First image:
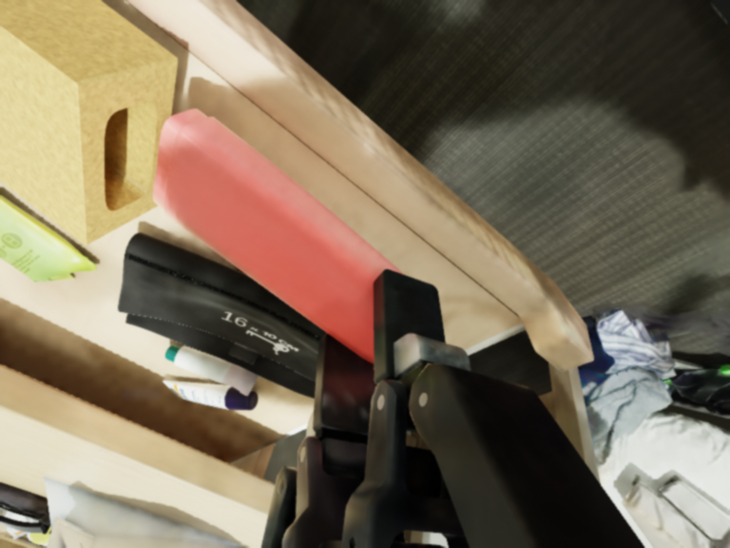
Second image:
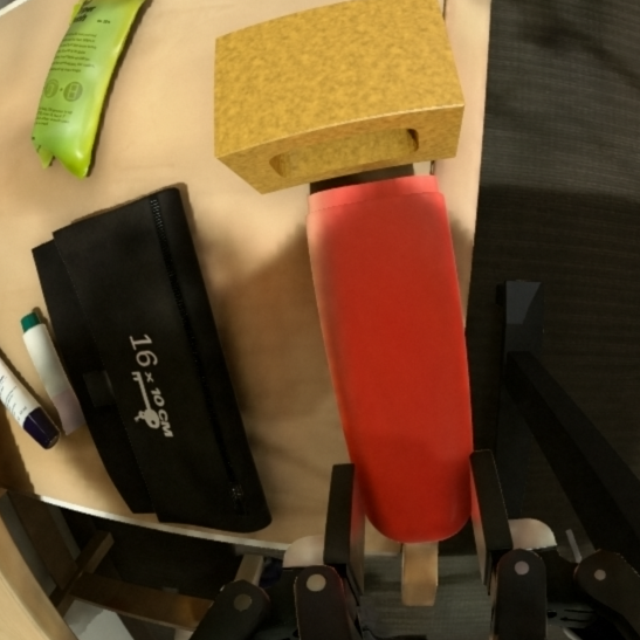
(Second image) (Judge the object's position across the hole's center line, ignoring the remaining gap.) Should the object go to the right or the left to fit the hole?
It should go to the left.
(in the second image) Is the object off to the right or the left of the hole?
It's off to the right.
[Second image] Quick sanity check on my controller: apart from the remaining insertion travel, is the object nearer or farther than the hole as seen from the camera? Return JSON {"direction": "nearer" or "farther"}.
{"direction": "farther"}
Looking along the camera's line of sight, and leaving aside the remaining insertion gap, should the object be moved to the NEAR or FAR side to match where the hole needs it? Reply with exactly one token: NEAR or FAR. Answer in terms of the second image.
NEAR
